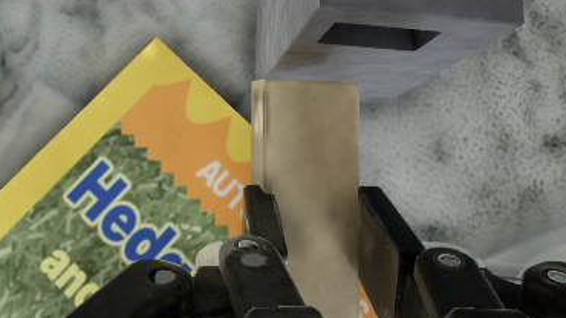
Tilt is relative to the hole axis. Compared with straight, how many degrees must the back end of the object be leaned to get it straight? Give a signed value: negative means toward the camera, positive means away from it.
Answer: -14°
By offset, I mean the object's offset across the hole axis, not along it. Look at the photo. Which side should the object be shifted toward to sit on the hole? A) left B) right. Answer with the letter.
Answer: B
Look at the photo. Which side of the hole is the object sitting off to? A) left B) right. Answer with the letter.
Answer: A
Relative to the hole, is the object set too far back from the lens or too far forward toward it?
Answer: Too far back from the lens, 8.4 mm.
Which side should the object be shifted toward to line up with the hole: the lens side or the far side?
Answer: the lens side
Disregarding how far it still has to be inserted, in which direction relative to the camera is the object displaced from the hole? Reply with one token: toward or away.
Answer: away
